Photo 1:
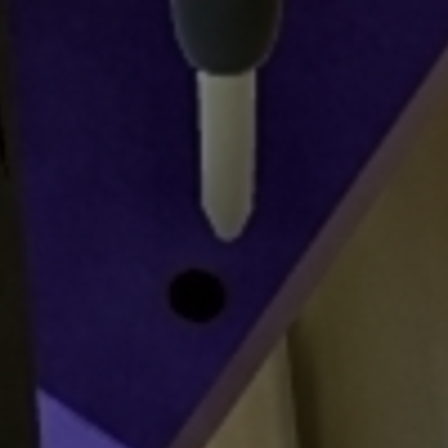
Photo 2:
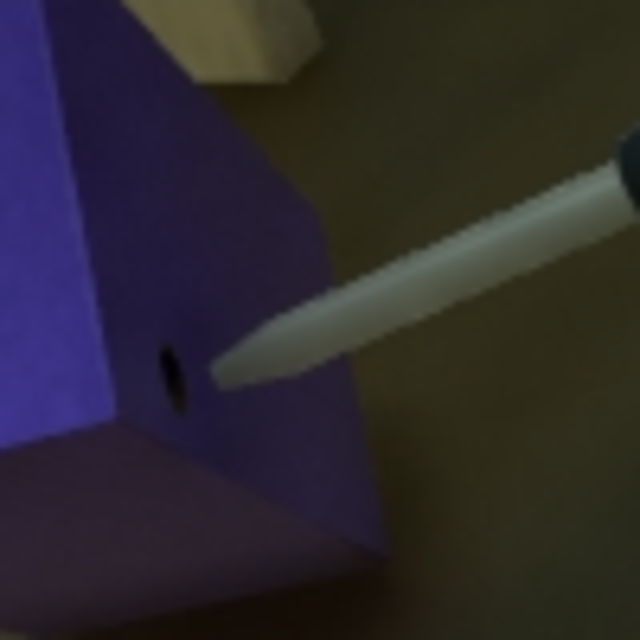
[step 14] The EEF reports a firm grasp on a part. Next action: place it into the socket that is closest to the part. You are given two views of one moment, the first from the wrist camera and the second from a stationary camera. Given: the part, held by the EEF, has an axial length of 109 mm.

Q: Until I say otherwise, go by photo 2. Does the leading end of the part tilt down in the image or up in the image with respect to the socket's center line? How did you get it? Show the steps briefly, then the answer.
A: Leading end at [217, 376]
30 mm back along its center line: [574, 214]
If it were straight, that would be at [598, 273]
The difference has a component of 63.0 px up in the image
At about 13.28 px/mm, that's 63.0 / 13.28 = 4.7 mm
Its tail end leans asin(4.7 / 30) = 9° that way, so its leading end points down in the image
Answer: Down
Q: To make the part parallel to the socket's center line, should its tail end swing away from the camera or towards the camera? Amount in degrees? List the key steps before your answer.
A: If it were straight, the part would be seen about 77° from end-on
It's seen about 72° from end-on
Its tail end leans 77 - 72 = 5° towards the camera, so its leading end points away from the camera
Answer: 5° away
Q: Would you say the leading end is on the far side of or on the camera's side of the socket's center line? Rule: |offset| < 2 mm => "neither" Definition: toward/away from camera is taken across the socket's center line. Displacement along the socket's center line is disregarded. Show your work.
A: Photo 2: leading end at [217, 376], socket at [174, 379]
Photo 1: leading end at [227, 229], socket at [197, 295]
Let g be the gap along the axis, d the offset away from photo 2's camera, and s the offset downward in photo 2
s ≈ 0.7 mm
In photo 2 it looks 3.4 mm out along the axis: 0.97 g + 0.25 d = 3.4
In photo 1 it looks 7.1 mm out along the axis: 0.46 g + 0.89 d + 0.01 s = 7.1
Solving: g = 1.7 mm, d = 7.1 mm
Answer: Far side
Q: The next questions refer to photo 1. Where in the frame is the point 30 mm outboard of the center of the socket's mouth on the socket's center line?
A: [254, 138]
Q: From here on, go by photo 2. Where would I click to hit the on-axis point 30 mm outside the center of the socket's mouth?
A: [565, 273]
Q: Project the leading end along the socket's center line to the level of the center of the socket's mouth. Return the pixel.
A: [197, 382]
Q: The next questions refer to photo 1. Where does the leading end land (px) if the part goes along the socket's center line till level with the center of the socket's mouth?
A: [224, 237]
